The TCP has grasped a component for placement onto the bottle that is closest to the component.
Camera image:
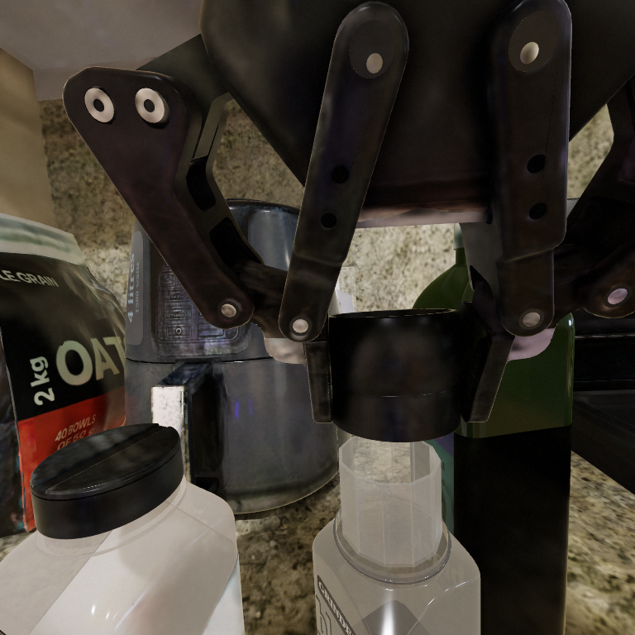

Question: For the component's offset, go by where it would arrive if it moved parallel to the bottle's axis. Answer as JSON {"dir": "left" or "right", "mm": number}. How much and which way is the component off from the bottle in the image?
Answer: {"dir": "right", "mm": 2.7}

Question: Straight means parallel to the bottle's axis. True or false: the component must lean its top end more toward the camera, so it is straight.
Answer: True

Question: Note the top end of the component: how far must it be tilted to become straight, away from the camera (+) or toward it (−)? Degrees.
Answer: -2.9°

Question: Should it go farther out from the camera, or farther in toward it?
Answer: Farther out from the camera, 8.0 mm.
